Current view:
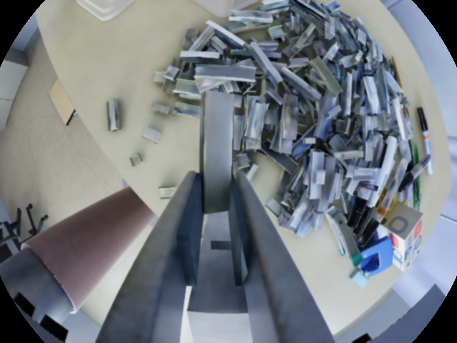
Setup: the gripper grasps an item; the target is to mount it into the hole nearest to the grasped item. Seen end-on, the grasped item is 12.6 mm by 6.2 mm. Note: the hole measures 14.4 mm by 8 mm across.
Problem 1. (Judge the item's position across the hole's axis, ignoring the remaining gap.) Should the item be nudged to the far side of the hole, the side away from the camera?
Yes
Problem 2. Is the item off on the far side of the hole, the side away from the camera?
No
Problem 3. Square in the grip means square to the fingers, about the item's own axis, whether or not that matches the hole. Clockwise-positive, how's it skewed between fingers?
-23°
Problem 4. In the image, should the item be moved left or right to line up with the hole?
Right
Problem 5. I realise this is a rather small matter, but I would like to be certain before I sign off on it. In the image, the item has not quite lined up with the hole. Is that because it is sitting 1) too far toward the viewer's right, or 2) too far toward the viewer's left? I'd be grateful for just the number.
2
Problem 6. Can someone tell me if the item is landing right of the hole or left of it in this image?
It's landing left of it.
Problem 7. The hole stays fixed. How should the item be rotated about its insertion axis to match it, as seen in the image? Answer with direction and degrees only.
clockwise 26 degrees
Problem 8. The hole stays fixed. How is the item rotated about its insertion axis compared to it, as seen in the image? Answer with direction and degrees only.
counterclockwise 26 degrees
